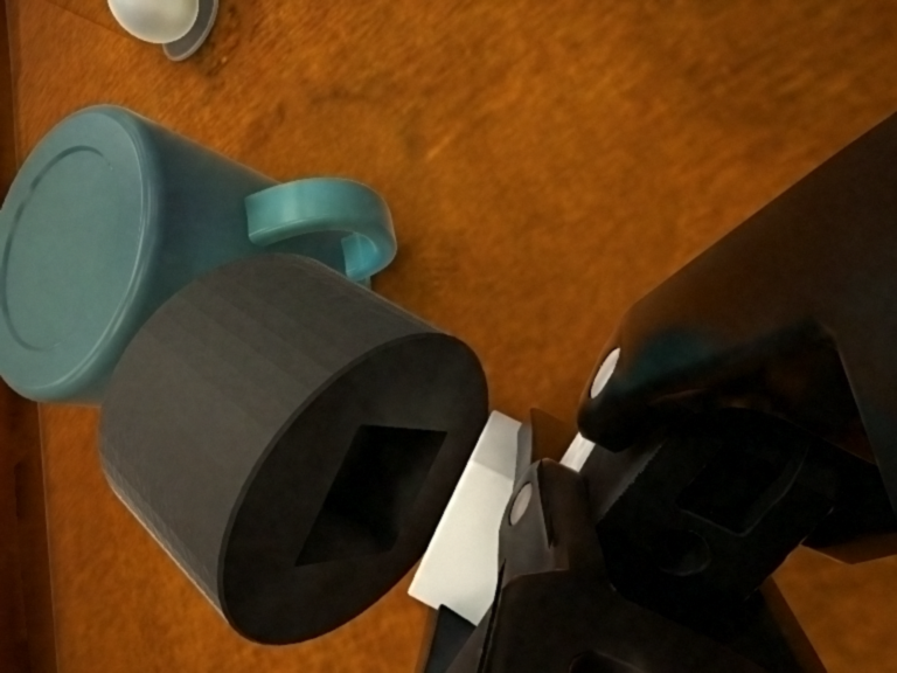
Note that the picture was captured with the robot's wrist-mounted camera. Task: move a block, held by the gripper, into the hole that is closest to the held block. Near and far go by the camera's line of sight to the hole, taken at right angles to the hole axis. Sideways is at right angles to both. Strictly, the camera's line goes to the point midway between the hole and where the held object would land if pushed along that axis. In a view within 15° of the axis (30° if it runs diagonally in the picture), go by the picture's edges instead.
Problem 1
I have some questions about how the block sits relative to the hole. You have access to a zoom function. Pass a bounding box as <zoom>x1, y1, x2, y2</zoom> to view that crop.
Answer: <zoom>190, 230, 620, 660</zoom>
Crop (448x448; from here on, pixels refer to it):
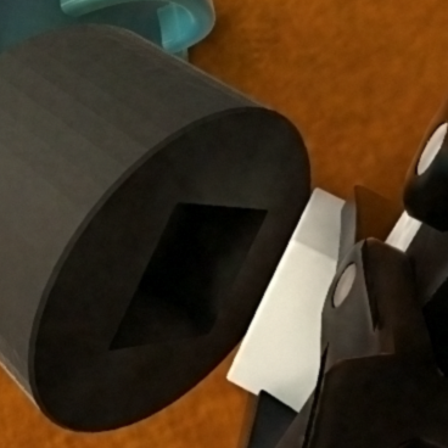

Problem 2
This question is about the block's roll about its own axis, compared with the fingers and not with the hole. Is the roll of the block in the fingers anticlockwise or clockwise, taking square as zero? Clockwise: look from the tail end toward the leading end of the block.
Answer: Anticlockwise

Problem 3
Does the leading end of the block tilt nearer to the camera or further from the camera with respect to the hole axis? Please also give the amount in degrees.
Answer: 26 deg nearer

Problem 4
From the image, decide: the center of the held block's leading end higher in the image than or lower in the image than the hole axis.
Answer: Higher

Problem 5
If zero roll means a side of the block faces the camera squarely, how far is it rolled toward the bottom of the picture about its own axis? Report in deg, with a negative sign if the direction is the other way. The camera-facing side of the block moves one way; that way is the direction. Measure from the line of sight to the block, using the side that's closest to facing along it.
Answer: 27

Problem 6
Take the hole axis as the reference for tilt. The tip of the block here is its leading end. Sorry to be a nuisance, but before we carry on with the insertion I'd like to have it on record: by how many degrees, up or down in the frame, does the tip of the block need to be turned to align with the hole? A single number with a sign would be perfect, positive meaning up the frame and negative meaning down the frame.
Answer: +10°

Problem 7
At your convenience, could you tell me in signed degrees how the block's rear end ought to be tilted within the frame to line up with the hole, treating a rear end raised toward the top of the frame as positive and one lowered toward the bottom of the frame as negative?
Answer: -10°

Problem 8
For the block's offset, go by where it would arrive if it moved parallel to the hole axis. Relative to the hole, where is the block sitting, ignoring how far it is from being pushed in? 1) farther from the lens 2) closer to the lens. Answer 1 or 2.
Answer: 1

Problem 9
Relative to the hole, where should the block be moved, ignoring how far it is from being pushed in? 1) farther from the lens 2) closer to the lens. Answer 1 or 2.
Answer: 2

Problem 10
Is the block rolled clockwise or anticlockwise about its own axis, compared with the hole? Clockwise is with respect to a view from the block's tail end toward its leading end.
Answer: Anticlockwise

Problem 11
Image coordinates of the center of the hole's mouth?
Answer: (194, 274)

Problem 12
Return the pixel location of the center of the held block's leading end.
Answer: (273, 275)

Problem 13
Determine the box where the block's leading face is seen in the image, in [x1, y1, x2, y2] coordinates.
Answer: [224, 185, 316, 380]

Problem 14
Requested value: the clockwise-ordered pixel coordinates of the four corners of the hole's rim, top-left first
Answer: (176, 202), (268, 209), (208, 334), (107, 351)

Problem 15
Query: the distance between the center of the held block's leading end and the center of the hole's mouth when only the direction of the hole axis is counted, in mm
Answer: 11.0

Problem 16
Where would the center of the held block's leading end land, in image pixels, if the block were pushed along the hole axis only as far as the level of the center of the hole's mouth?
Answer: (224, 239)
